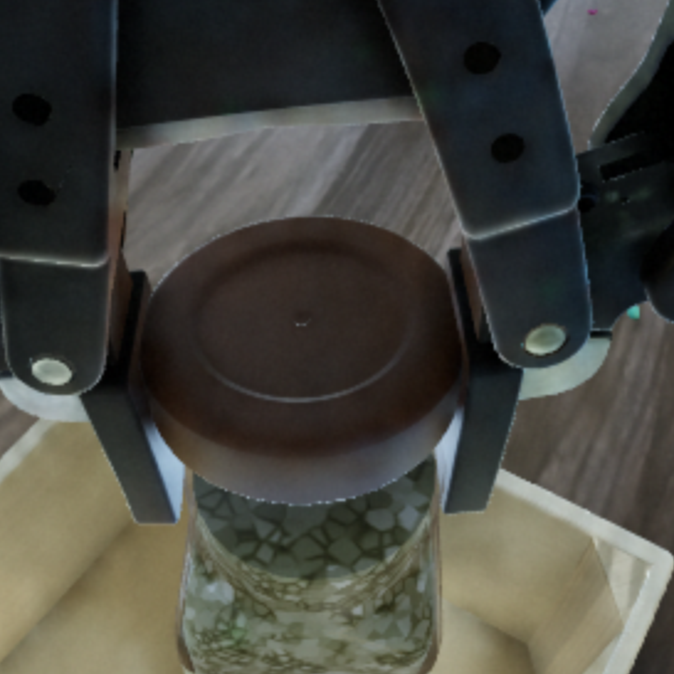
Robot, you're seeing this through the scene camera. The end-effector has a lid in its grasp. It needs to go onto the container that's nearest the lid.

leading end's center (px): [304, 373]
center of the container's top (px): [314, 462]
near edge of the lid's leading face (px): [305, 508]
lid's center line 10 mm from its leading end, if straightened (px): [302, 326]
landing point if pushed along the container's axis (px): [304, 391]

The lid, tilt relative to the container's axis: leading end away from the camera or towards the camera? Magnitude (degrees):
towards, 4°

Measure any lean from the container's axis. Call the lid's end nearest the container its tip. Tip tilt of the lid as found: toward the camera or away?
As found, the tip is tilted 4° toward the camera.

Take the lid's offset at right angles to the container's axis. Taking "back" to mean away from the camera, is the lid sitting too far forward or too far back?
too far back

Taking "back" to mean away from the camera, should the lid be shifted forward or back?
forward
